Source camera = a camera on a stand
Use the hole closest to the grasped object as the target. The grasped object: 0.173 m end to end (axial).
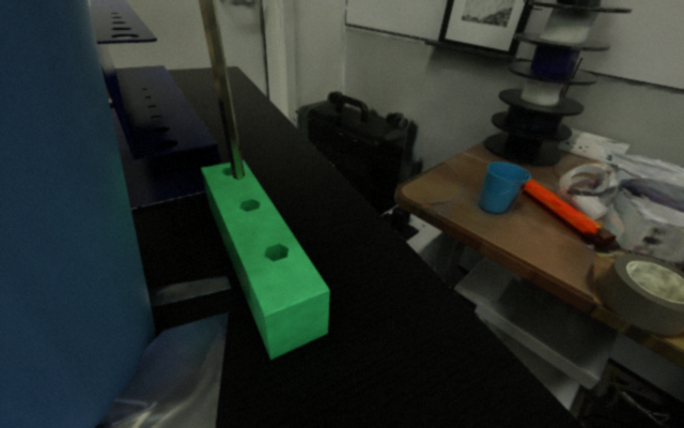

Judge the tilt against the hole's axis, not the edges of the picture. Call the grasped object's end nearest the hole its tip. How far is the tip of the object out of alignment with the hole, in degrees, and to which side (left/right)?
2 degrees, left

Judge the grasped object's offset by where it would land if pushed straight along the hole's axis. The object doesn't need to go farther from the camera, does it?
Yes, it does.

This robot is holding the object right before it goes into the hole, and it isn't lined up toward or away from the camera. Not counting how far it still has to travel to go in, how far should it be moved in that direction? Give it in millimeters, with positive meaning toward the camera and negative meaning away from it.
-2 mm

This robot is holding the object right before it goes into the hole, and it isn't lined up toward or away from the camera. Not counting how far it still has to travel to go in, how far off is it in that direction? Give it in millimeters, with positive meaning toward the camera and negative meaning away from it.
+2 mm

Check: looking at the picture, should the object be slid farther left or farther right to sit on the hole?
Farther right
